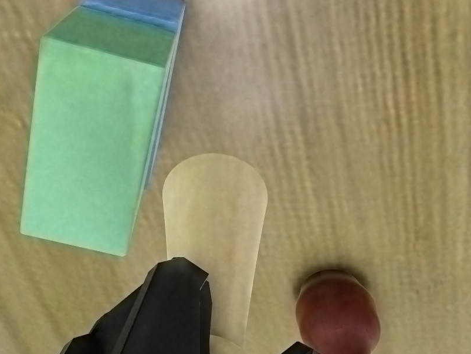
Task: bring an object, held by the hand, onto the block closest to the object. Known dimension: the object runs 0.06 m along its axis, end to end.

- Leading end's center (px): (214, 194)
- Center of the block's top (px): (86, 157)
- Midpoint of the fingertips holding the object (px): (208, 337)
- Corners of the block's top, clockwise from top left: (39, 35), (168, 65), (125, 259), (17, 235)
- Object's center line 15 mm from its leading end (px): (212, 240)
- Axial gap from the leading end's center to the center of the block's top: 3.7 mm
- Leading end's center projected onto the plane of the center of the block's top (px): (215, 185)
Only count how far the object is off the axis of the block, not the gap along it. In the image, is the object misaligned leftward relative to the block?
No
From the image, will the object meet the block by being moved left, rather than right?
Yes
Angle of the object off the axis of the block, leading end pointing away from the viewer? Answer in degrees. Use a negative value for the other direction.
-4
